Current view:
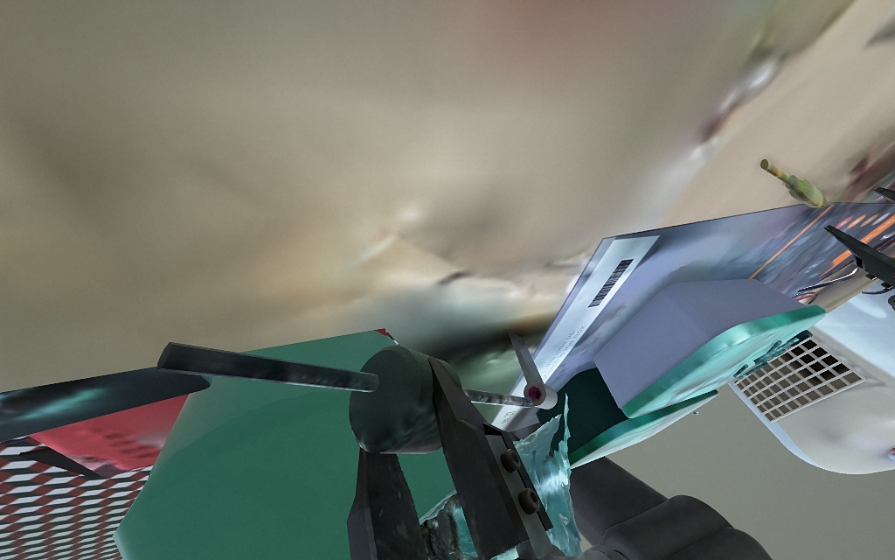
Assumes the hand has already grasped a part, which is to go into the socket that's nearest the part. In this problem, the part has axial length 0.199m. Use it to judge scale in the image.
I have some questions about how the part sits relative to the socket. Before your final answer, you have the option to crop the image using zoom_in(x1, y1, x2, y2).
zoom_in(480, 340, 580, 440)
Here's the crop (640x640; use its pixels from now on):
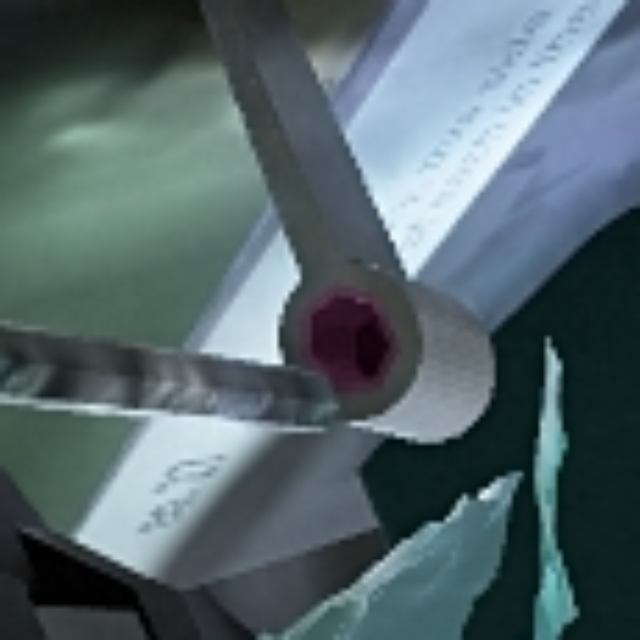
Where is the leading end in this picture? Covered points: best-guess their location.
(310, 402)
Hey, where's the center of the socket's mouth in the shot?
(348, 339)
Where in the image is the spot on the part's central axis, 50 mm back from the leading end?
(66, 336)
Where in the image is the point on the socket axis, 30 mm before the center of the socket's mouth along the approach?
(226, 300)
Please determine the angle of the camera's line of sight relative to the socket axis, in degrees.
23 deg
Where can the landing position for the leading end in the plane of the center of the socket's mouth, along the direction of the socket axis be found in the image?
(316, 404)
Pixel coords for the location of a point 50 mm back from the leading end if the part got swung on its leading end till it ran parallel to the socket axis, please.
(81, 343)
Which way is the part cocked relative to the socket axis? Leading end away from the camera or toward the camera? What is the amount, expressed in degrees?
Toward, 2 deg
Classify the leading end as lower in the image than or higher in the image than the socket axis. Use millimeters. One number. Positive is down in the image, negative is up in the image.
7
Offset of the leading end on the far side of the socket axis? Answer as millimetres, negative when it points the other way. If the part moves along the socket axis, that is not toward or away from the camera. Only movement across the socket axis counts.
2
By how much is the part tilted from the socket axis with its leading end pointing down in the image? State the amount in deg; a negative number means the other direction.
0
